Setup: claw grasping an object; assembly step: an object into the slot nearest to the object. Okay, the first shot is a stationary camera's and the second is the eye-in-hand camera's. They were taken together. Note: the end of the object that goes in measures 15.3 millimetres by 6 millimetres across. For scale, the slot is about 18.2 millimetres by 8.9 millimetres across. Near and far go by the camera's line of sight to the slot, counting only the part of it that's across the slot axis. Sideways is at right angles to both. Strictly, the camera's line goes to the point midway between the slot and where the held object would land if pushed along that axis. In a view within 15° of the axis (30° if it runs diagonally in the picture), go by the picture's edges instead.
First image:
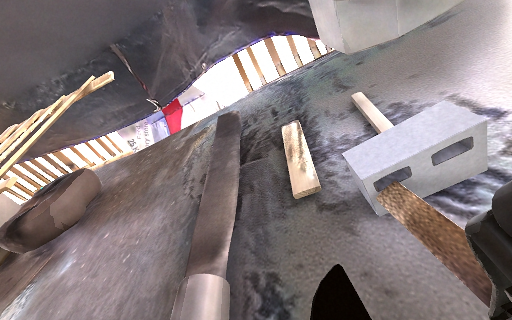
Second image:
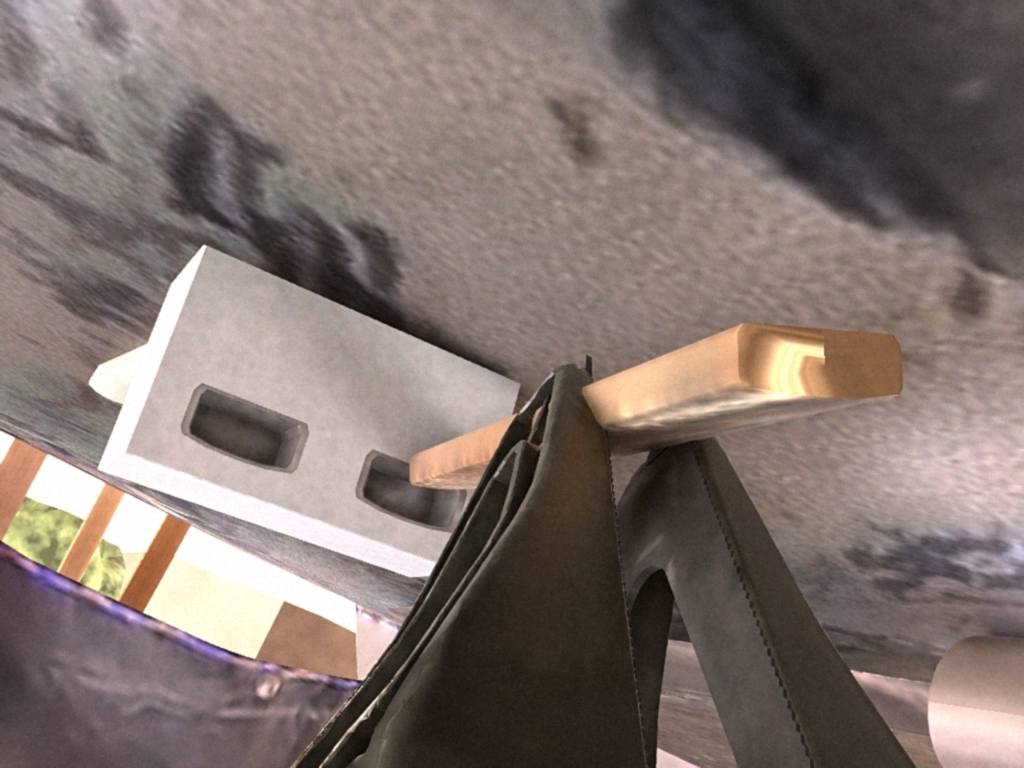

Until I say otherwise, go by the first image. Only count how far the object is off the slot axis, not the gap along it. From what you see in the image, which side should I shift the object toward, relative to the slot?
The right

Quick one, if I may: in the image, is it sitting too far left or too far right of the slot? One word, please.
left

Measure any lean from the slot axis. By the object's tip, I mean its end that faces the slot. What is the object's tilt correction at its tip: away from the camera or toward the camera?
The tip needs 2° toward the camera.

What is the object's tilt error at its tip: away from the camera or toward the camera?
The tip is off by 2° away from the camera.

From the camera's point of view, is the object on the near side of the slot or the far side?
The far side.

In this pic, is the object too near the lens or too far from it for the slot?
Too far

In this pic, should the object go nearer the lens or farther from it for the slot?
Nearer

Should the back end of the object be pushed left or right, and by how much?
Left, 8°

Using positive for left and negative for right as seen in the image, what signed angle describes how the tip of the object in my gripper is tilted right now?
8°

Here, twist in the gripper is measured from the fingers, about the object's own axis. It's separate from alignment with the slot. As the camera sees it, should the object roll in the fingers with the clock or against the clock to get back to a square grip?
with the clock

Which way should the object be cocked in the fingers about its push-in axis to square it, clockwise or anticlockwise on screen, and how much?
clockwise, 23°

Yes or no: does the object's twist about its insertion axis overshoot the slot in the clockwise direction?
No
